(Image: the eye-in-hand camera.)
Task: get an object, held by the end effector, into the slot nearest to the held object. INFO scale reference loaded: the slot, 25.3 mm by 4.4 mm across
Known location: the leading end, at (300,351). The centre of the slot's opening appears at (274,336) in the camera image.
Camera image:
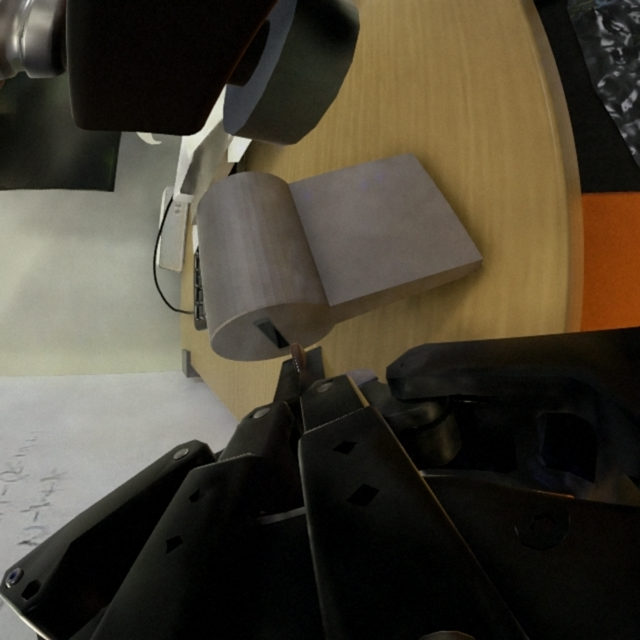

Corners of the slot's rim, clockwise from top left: (256,325), (269,320), (290,345), (279,349)
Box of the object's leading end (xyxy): [289, 340, 310, 361]
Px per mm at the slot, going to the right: 2.9
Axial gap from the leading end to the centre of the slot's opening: 9 mm
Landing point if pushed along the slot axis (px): (294,327)
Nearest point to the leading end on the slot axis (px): (280,360)
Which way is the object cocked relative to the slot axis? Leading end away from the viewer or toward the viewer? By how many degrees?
Away, 1 degree
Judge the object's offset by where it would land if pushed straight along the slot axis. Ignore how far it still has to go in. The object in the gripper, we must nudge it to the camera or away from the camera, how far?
Away from the camera, 3 mm.
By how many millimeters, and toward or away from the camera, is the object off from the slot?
3 mm toward the camera.
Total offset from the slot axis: 8 mm
